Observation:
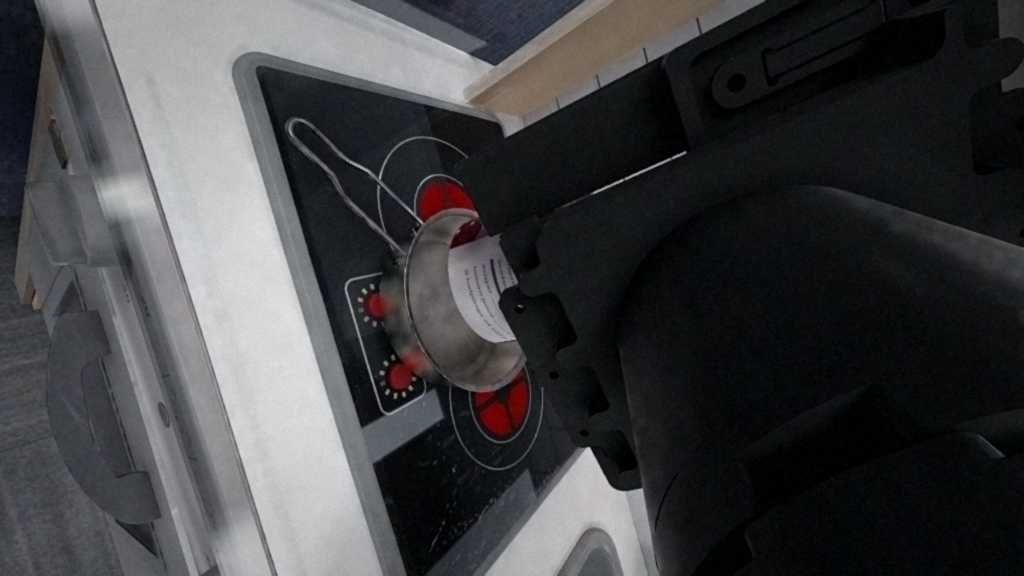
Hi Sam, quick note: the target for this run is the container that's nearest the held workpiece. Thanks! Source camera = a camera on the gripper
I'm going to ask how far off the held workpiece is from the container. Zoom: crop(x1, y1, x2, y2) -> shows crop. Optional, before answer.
crop(300, 140, 660, 500)
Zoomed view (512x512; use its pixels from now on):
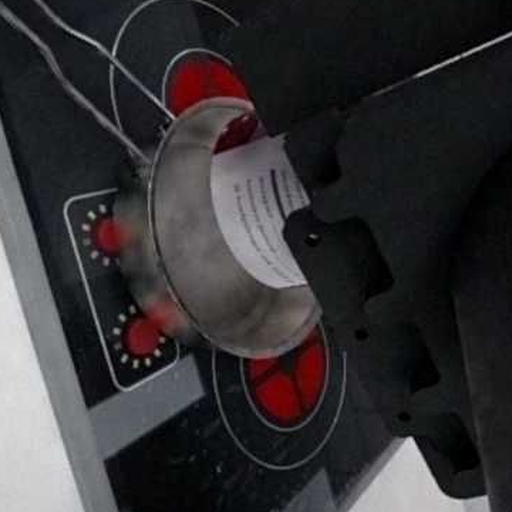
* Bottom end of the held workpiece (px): [276, 198]
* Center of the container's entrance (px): [257, 223]
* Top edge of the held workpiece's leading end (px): [253, 111]
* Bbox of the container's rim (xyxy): [154, 102, 330, 351]
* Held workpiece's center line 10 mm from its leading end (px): [298, 192]
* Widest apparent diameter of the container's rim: 253 px
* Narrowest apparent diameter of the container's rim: 169 px
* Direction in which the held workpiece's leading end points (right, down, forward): [-0.79, 0.19, 0.58]
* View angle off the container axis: 49°
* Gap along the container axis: 15 mm
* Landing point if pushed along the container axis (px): [244, 207]
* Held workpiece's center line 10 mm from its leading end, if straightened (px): [298, 192]

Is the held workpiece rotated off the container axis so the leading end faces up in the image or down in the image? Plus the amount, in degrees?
Up, 1°

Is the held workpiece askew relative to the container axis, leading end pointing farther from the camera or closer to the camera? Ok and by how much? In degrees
Closer, 1°

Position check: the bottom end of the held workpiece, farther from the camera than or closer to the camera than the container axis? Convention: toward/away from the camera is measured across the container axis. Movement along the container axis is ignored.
Closer
